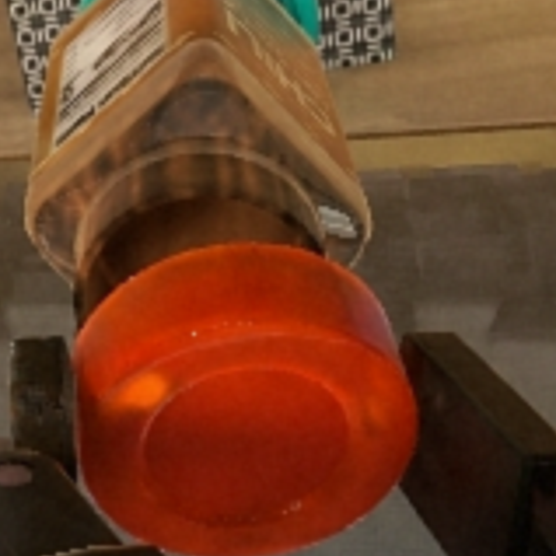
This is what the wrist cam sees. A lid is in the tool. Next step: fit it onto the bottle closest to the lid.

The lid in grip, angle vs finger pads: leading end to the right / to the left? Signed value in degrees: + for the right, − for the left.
0
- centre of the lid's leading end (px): x=228, y=373
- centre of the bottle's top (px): x=200, y=303
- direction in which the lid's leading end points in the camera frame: [0.00, -0.64, 0.77]
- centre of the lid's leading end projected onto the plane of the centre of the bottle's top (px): x=223, y=326
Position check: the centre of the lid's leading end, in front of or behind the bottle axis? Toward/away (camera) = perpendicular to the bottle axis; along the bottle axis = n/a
behind
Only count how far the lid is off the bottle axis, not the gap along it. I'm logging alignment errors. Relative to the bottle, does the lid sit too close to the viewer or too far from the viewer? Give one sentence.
It sits too far from the viewer.
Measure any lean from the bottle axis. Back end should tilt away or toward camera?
toward
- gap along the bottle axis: 12.2 mm
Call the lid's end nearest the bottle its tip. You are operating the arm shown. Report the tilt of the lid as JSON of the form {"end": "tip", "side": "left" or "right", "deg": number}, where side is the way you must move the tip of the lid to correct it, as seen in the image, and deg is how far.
{"end": "tip", "side": "right", "deg": 5}
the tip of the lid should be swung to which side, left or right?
right
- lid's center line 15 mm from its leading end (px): x=247, y=450
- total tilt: 9 degrees
